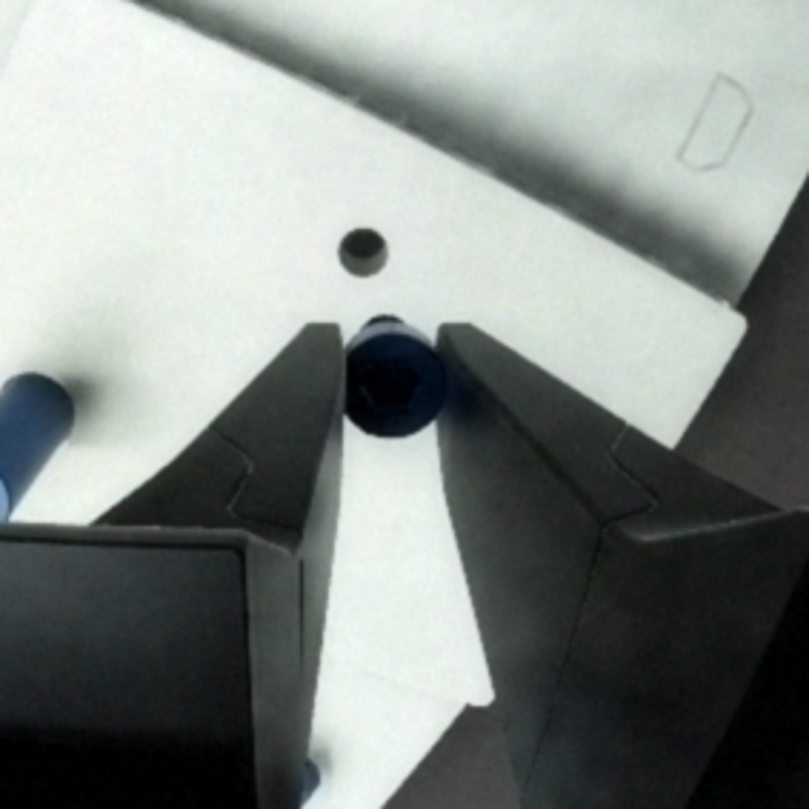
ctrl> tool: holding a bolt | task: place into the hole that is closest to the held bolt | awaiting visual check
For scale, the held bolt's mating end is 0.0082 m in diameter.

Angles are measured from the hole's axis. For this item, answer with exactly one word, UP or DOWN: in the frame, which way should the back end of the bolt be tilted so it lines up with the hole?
DOWN
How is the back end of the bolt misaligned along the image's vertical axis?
Tilted up
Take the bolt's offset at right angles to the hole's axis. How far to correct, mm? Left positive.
2.9 mm
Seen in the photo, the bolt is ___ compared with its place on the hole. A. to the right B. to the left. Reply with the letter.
A
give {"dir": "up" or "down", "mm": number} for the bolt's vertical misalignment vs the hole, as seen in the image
{"dir": "down", "mm": 5.3}
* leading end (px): x=384, y=341
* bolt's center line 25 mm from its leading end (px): x=391, y=380
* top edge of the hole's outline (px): x=364, y=228
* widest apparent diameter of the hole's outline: 50 px
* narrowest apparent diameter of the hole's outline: 48 px
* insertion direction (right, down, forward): [0.07, -0.27, 0.96]
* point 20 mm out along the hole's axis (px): x=364, y=281
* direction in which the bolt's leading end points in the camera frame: [0.07, -0.13, 0.99]
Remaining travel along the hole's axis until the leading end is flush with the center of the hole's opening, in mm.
Hard to tell from nearly end-on: roughly 31 to 48 mm. A side view would help.
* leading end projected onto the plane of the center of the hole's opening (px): x=379, y=280
